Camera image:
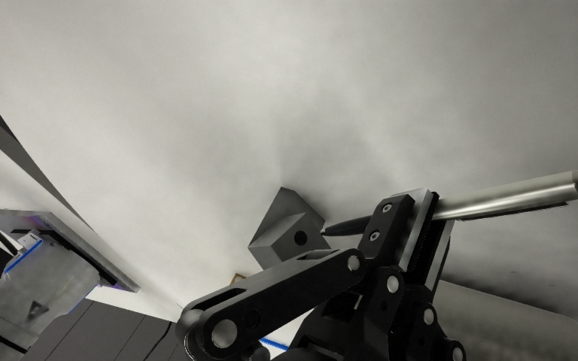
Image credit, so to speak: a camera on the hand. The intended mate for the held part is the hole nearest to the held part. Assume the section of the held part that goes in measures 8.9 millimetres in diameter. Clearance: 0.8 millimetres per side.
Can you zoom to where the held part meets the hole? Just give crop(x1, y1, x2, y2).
crop(270, 170, 370, 270)
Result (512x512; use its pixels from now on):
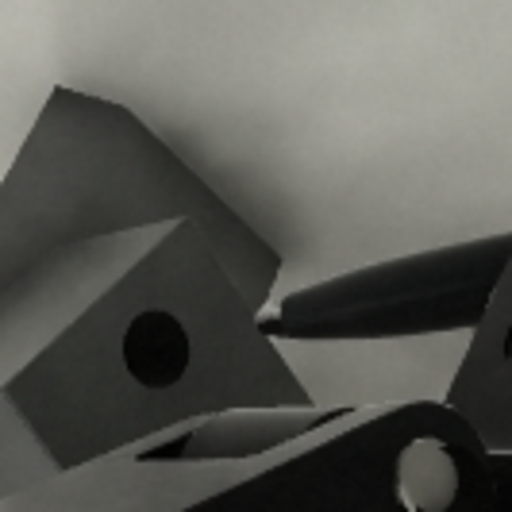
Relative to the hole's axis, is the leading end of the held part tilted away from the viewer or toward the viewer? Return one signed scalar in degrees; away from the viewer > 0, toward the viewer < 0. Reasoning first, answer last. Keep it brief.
If it were straight, the held part would be seen about 36° from end-on
It's seen about 39° from end-on
Its tail end leans 39 - 36 = 3° away from the viewer, so its leading end points toward the viewer
Answer: -3
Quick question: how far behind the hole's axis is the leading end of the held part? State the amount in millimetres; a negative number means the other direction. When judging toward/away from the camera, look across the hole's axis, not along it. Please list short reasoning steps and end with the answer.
Leading end at [264, 322], hole at [156, 349]
Gap along the axis ≈ 22.8 mm
Pushed straight in, it lands at [164, 334]
Its miss has a component of 9.6 px away from the viewer
Scale that way ≈ 6.3 px/mm
Offset = 9.6 / 6.3 = 1.5 mm
Answer: 1.5
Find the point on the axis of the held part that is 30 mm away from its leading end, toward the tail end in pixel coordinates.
[437, 289]
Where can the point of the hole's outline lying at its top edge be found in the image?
[151, 309]
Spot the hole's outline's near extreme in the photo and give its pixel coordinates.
[123, 353]
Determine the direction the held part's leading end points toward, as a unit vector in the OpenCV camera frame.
[-0.53, 0.25, 0.81]
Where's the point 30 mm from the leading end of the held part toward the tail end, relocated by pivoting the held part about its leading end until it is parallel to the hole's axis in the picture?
[429, 301]
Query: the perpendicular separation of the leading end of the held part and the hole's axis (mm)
2.3 mm
